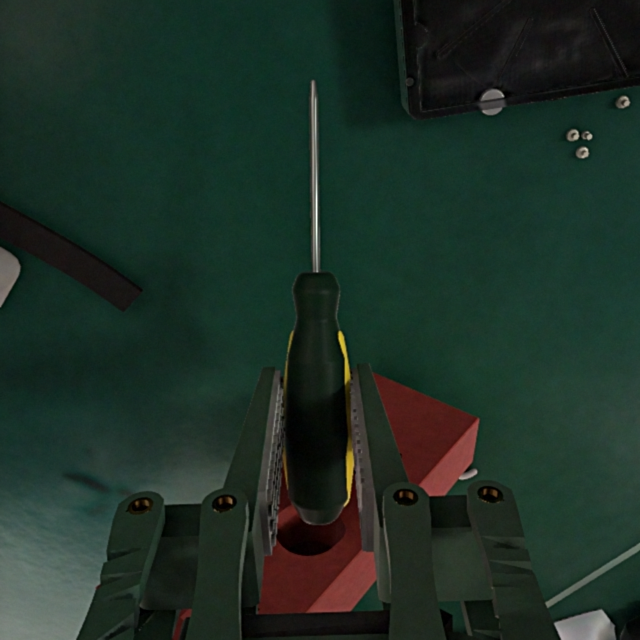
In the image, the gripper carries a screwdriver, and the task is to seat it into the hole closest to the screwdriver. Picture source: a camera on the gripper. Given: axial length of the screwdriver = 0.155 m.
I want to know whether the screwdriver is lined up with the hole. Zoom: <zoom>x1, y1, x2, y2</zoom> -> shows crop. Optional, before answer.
<zoom>70, 240, 460, 630</zoom>
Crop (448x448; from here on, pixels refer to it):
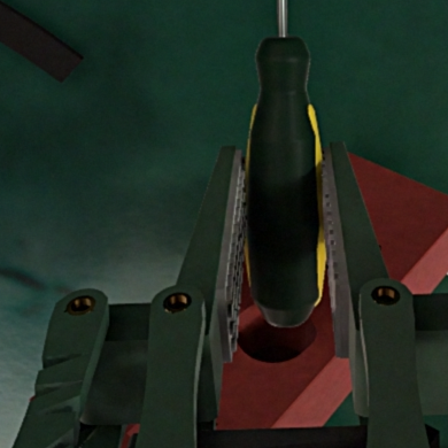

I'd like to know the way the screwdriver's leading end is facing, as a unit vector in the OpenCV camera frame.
[0.01, 0.98, 0.19]

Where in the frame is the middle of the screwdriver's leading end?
x=286, y=319

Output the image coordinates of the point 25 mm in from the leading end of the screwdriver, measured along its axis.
x=285, y=248

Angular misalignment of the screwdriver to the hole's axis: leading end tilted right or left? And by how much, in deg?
left, 1°

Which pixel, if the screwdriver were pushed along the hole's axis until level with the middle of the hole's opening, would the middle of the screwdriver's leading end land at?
x=286, y=324

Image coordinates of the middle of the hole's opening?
x=274, y=329

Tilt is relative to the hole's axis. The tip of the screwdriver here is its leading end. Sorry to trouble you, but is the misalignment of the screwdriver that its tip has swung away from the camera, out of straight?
No

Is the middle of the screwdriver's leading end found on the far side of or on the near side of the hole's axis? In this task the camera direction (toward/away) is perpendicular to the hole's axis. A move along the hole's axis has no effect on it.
far side

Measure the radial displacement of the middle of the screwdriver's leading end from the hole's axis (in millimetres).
4.3 mm
